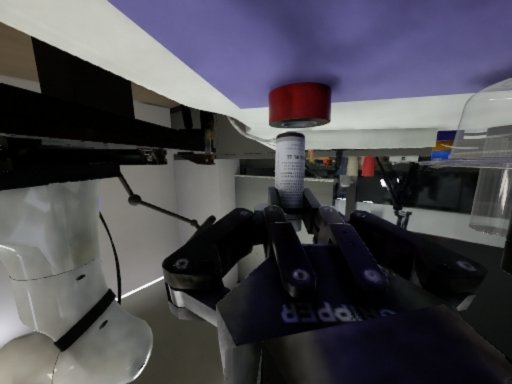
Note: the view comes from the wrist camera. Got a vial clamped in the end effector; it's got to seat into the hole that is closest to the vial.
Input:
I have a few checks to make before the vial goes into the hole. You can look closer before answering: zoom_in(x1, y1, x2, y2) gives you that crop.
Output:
zoom_in(200, 110, 340, 250)
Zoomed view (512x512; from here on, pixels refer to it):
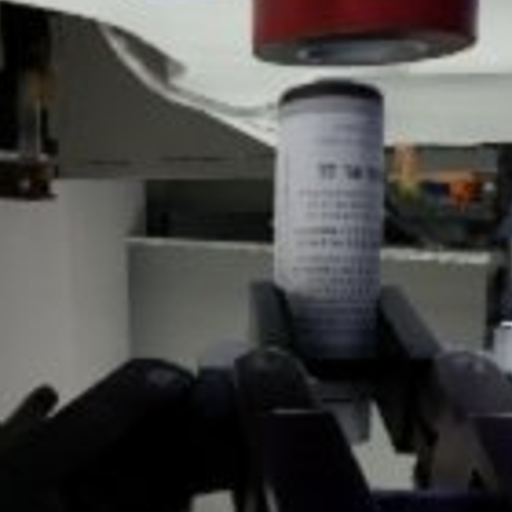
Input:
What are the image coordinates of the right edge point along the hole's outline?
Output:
(420, 49)
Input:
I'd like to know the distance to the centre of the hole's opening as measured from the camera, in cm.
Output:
18.6 cm
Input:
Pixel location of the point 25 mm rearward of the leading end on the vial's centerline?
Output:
(328, 204)
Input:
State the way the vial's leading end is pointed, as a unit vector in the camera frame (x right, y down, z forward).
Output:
[0.02, -1.00, -0.01]
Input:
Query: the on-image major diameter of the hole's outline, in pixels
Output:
116
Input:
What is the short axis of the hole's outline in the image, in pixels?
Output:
18
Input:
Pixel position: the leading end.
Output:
(330, 94)
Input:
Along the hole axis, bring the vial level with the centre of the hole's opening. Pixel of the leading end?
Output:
(331, 45)
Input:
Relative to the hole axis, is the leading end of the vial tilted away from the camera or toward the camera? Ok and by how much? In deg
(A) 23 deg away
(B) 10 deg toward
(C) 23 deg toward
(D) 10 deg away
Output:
D
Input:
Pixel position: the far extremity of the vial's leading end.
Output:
(331, 107)
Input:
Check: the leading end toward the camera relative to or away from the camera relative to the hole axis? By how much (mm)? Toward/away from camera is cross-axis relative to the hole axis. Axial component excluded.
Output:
Can't tell exactly from this view: somewhere between 31.0 mm toward and 8.0 mm toward. A closer look or another angle would help.
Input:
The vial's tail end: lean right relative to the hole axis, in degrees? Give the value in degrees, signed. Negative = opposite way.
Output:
0
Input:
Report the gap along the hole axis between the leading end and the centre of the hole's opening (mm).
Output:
10.5
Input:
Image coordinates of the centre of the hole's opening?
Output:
(361, 52)
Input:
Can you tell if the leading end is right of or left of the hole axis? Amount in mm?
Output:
6.9 mm left
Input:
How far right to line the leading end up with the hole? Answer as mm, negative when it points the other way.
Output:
6.9
